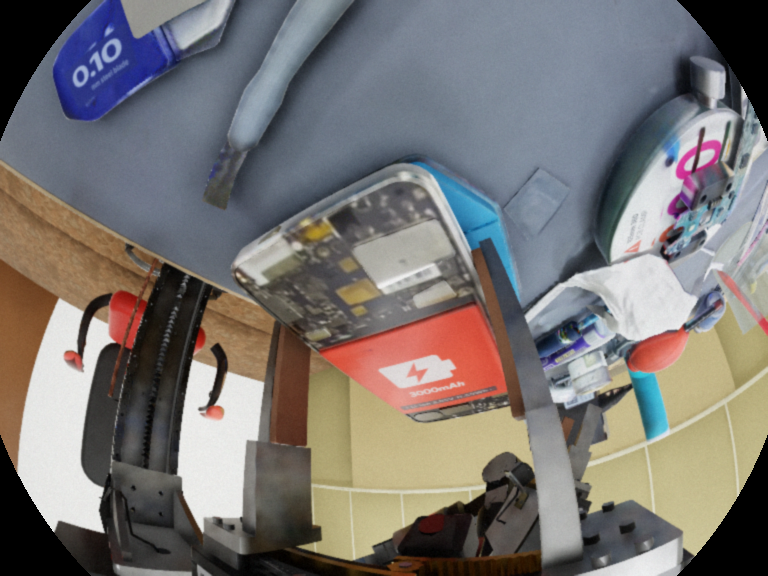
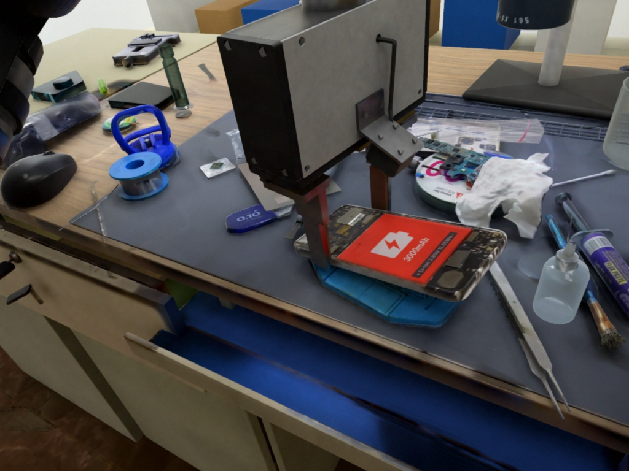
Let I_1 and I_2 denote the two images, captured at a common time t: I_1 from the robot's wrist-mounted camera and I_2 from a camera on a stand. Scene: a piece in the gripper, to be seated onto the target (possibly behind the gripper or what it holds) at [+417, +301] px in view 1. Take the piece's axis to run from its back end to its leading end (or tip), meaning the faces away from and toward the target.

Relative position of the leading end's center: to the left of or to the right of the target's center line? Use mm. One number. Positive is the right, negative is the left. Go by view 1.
-0.5
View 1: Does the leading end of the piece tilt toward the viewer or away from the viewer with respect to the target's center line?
away
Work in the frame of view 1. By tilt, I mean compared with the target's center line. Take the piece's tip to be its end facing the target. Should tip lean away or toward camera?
toward
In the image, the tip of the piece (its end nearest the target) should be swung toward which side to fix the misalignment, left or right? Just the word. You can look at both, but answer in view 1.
left
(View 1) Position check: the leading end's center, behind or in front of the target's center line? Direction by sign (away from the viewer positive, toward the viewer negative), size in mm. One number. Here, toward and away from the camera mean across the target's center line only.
4.5
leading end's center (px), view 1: x=422, y=346
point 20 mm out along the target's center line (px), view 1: x=422, y=341
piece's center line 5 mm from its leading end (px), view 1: x=422, y=356
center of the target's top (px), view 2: x=388, y=263
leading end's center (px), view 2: x=391, y=248
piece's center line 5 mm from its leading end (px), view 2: x=390, y=242
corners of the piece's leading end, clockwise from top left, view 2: x=292, y=253, x=345, y=209, x=511, y=241, x=461, y=306
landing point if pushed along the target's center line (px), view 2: x=391, y=267
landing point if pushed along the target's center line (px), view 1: x=416, y=306
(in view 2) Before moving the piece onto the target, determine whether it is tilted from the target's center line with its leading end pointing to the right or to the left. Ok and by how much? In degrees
right, 10°
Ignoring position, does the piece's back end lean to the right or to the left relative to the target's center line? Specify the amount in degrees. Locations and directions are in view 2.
left, 10°
